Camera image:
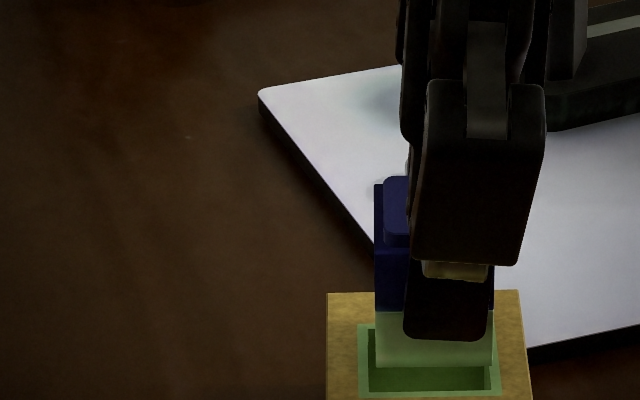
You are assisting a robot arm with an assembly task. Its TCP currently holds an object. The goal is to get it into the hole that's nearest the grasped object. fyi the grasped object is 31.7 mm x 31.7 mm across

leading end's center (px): [432, 330]
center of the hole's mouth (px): [427, 358]
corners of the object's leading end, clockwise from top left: [375, 295], [488, 294], [492, 366], [375, 368]
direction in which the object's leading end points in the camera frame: [0.03, 0.81, 0.59]
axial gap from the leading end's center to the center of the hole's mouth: 7.4 mm
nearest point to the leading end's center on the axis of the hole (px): [427, 335]
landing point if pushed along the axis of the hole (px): [433, 353]
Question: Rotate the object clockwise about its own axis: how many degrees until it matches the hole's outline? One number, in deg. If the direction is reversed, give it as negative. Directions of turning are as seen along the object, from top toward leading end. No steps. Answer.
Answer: -0.8
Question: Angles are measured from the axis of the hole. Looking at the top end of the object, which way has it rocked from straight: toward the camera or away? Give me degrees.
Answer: Toward the camera, 8.1°
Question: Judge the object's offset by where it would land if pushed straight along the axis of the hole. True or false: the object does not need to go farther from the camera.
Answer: True
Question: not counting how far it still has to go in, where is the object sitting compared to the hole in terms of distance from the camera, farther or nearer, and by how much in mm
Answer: farther, 2.8 mm
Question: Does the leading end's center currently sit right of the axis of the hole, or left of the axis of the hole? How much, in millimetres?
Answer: right, 1.4 mm
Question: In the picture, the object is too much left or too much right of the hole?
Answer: Too much right
